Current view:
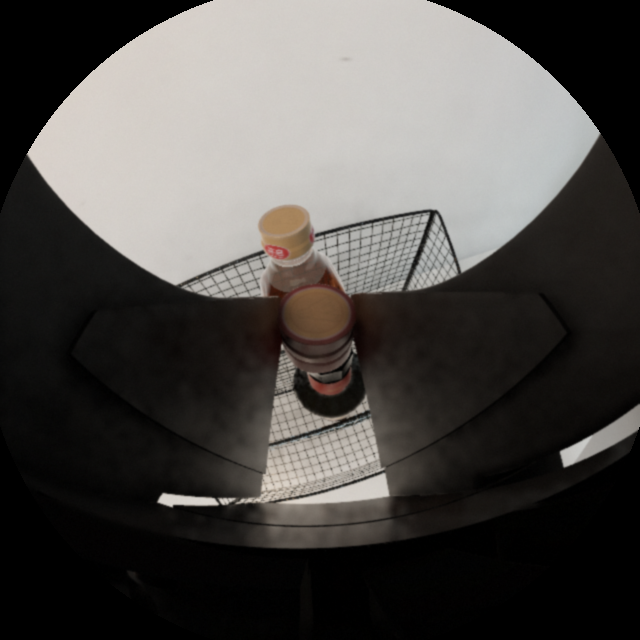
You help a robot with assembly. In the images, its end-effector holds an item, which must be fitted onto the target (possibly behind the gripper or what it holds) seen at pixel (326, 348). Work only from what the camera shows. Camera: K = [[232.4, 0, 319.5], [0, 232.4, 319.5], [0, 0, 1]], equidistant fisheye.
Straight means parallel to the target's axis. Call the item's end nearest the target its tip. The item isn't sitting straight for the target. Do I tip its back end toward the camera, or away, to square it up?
Toward
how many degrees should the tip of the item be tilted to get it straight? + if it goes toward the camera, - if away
-11.2°
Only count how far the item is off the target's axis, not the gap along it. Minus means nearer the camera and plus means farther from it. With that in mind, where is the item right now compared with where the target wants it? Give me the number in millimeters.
+1.0 mm
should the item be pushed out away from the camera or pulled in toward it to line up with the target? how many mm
pulled in toward the camera, 1.0 mm
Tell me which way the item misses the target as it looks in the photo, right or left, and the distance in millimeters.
Left, 3.4 millimeters
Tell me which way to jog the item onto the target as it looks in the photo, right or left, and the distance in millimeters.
Right, 3.4 millimeters
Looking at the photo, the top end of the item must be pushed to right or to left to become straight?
left
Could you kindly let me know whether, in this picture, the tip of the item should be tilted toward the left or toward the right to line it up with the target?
The tip should be tilted toward the right.
